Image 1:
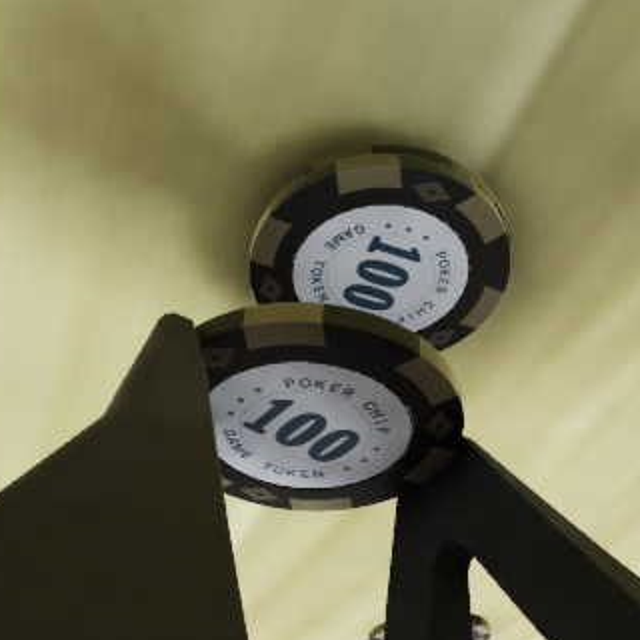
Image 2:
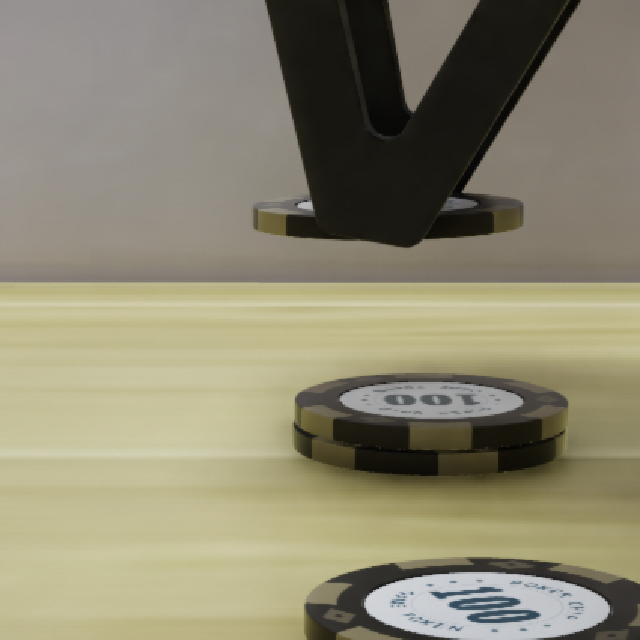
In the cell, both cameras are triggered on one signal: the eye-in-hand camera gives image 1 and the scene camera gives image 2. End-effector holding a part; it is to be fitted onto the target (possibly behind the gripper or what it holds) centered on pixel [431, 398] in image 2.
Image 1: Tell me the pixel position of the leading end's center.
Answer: [306, 412]
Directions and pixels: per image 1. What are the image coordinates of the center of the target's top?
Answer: [381, 277]
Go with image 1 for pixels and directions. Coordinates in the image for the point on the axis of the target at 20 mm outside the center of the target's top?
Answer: [389, 376]
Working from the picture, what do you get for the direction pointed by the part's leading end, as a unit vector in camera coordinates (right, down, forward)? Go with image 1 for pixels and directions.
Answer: [0.04, -0.58, 0.81]
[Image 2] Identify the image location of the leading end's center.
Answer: [387, 225]
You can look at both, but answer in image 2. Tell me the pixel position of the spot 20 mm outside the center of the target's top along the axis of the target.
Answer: [433, 263]
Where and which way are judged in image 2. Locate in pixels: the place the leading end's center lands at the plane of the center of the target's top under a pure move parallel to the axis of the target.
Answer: [386, 386]
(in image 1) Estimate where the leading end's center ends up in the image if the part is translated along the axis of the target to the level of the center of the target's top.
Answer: [310, 288]
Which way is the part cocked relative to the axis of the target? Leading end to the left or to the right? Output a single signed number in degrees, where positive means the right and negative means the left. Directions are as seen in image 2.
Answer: 1
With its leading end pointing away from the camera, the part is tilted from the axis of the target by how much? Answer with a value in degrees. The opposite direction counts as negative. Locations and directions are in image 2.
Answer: -1
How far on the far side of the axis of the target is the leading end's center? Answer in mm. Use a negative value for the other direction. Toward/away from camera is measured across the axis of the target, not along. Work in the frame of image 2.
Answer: 8.8
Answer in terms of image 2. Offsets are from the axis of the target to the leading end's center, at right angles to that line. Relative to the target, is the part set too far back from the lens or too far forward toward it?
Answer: Too far back from the lens, 8.8 mm.
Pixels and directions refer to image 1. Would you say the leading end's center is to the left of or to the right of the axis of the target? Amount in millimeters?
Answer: Left, 10.9 mm
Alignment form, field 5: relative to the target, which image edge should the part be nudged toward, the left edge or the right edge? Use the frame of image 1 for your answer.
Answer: Right edge
